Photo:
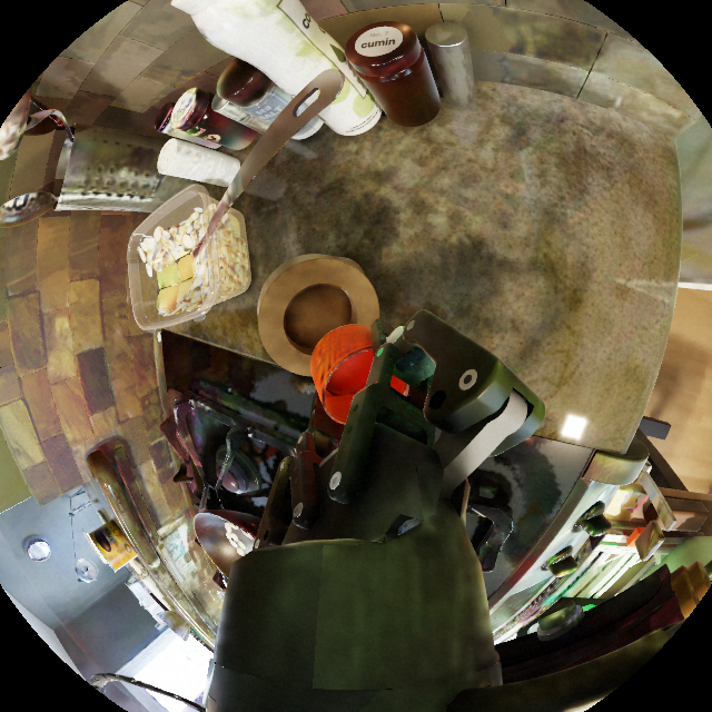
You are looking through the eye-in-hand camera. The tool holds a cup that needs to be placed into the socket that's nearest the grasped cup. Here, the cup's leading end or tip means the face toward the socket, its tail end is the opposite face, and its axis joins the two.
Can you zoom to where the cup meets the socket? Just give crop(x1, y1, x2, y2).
crop(220, 240, 440, 460)
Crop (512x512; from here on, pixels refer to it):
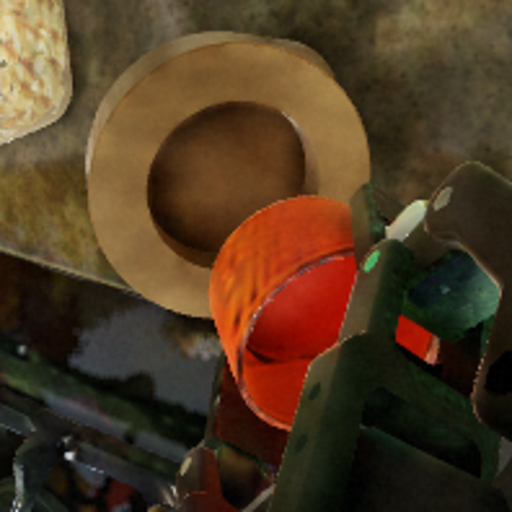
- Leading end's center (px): (296, 277)
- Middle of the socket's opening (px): (235, 189)
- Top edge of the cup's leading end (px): (297, 194)
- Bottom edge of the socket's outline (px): (239, 269)
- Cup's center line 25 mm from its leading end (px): (329, 327)
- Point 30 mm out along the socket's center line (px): (261, 226)
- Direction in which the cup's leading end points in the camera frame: [-0.36, -0.48, 0.80]
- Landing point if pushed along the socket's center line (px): (272, 243)

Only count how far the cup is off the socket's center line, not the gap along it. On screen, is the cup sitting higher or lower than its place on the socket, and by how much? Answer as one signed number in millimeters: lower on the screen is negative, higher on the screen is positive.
-18.8 mm

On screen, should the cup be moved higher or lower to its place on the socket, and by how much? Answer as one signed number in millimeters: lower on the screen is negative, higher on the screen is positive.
+18.8 mm

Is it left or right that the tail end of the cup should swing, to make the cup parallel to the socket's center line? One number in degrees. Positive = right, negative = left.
-2

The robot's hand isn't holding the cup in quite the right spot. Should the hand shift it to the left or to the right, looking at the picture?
It should shift it to the left.

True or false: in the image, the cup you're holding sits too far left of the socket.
False
